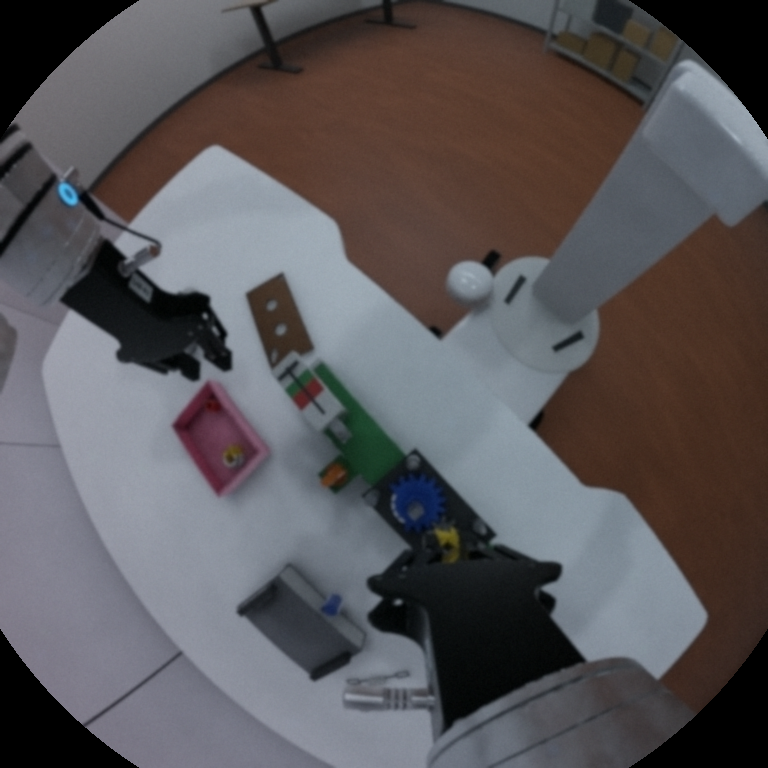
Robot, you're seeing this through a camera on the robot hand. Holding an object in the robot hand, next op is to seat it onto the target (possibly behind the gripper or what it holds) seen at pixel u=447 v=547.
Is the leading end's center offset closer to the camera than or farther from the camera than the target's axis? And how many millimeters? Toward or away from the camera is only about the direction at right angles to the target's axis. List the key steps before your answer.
Leading end at (444, 547), target at (447, 547)
Gap along the axis ≈ 3.6 mm
Pushed straight on, it lands at (444, 545)
Its miss has a component of 2.8 px closer to the camera
Scale that way ≈ 1.29 px/mm
Offset = 2.8 / 1.29 = 2.2 mm
So: 2.2 mm closer
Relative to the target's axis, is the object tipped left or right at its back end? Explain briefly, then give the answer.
Leading end at (444, 547)
10 mm back along its center line: (447, 549)
If it were straight, that would be at (446, 552)
The difference has a component of 1.5 px right
At about 1.56 px/mm, that's 1.5 / 1.56 = 1.0 mm
Its back end leans asin(1.0 / 10) = 6° that way, so its leading end points left
So: Right
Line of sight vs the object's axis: 13°
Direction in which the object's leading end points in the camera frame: [0.04, 0.33, 0.94]
